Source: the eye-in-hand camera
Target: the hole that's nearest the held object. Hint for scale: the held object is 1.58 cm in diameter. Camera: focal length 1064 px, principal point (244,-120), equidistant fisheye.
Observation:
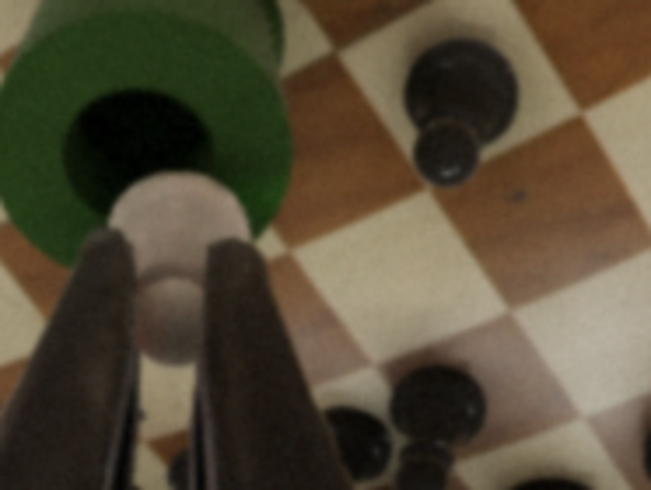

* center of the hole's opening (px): (137,159)
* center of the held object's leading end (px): (178,234)
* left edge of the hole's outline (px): (61,152)
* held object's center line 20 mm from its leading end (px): (174,325)
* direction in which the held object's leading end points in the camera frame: [-0.04, -0.12, 0.99]
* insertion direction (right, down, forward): [-0.04, -0.18, 0.98]
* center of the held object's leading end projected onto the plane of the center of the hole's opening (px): (178,229)
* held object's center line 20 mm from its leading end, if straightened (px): (175,336)
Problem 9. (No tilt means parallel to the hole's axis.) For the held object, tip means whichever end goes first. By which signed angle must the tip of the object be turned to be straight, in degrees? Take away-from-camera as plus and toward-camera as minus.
-4°
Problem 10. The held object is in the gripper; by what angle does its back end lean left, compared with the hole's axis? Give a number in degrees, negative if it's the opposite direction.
+1
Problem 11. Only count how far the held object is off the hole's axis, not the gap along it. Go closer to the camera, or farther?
Closer.
